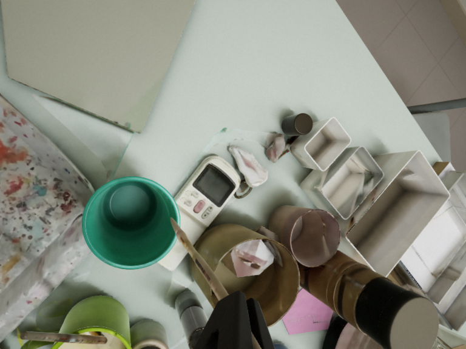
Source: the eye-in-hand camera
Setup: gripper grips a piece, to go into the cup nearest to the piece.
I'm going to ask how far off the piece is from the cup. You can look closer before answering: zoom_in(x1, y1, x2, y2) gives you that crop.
zoom_in(0, 59, 290, 349)
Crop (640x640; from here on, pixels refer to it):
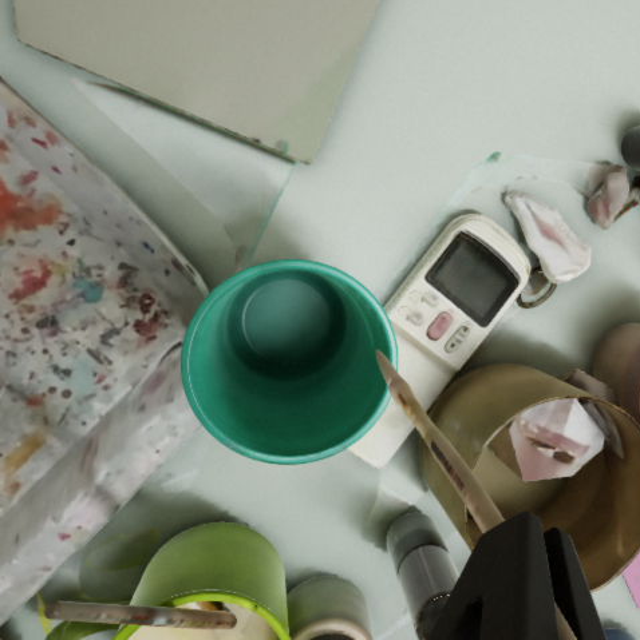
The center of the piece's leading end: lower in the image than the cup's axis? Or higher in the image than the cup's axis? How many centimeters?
Higher, 0.47 cm
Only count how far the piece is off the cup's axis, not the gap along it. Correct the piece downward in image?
Yes
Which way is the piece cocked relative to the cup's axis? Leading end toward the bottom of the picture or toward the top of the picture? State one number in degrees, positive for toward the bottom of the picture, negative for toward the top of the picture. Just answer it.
-1
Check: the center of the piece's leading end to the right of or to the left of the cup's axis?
Right
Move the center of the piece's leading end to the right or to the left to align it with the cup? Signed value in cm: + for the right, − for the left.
-3.36
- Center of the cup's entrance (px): (294, 363)
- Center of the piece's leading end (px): (379, 353)
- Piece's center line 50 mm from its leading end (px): (399, 384)
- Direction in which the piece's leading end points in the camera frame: [-0.31, -0.08, 0.95]
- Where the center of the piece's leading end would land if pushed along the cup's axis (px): (375, 347)
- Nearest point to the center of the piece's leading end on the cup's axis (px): (295, 370)
